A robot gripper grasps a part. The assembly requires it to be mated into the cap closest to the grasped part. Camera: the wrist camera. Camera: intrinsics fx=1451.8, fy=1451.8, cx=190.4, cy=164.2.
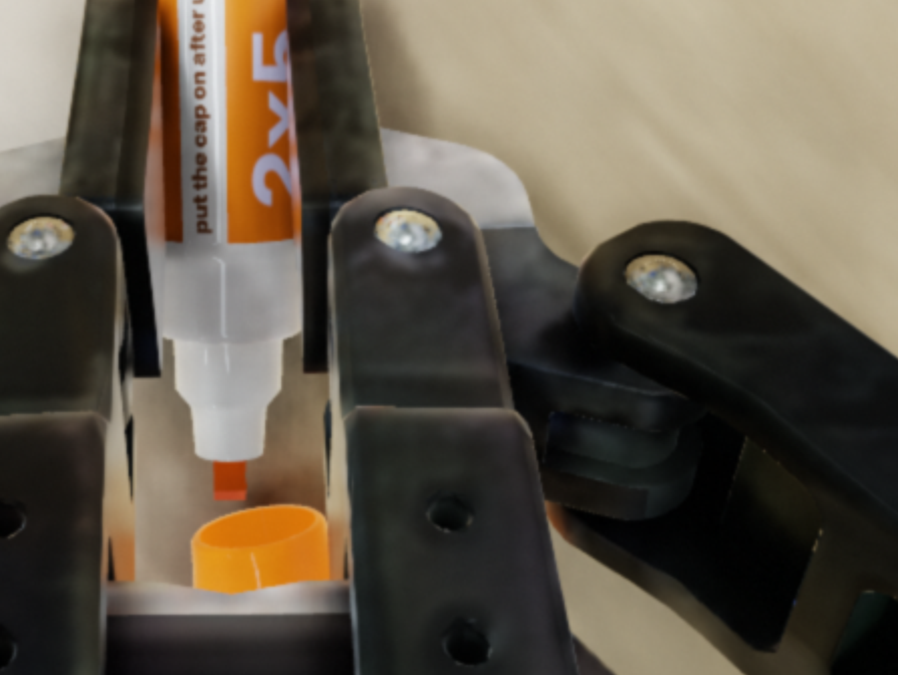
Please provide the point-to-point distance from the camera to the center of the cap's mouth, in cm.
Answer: 16.5 cm

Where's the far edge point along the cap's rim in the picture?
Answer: [254, 510]

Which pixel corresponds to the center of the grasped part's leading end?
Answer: [229, 504]

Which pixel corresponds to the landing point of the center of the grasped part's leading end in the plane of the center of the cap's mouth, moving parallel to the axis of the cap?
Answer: [236, 540]

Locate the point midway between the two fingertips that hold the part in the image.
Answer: [223, 54]

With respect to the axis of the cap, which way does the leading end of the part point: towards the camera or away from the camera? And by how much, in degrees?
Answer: Away, 1.0°

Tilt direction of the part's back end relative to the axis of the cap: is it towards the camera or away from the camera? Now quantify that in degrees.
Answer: Towards, 1.0°

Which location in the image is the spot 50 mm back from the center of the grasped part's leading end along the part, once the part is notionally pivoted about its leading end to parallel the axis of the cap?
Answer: [148, 46]

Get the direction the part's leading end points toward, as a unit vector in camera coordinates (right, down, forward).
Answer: [0.01, 1.00, 0.07]

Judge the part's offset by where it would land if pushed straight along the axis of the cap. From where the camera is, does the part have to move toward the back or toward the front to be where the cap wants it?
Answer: back

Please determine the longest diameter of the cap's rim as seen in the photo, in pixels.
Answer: 116 px

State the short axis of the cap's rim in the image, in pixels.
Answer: 36 px

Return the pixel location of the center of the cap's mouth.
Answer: [257, 527]

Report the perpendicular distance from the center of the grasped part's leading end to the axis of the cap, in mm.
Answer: 4.0 mm
